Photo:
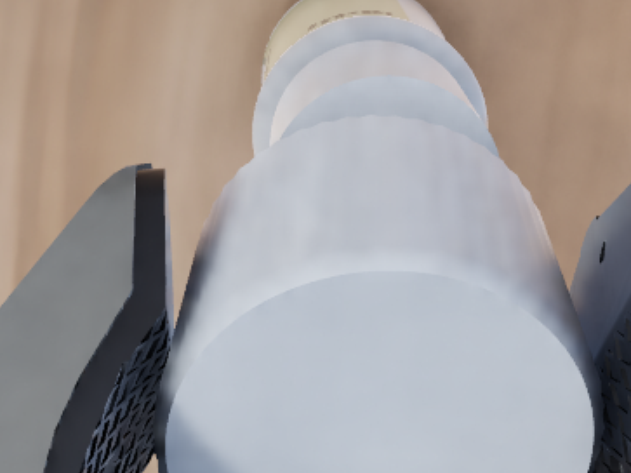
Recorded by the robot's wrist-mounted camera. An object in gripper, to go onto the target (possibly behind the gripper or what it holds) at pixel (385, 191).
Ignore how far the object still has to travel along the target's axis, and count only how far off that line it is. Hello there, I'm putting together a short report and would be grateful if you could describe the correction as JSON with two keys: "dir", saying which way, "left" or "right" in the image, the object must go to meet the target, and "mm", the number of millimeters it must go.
{"dir": "right", "mm": 3.3}

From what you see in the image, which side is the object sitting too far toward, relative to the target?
The left

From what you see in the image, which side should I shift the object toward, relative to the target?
The right

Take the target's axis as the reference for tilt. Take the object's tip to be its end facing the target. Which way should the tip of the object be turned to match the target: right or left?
Left

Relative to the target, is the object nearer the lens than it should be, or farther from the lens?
Nearer

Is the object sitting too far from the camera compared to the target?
No

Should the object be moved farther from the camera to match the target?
Yes

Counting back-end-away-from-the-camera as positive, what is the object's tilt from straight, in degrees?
8.2 degrees

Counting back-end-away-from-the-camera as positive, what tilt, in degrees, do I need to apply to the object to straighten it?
-8.2 degrees

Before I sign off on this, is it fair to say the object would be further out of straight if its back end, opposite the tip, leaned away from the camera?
Yes
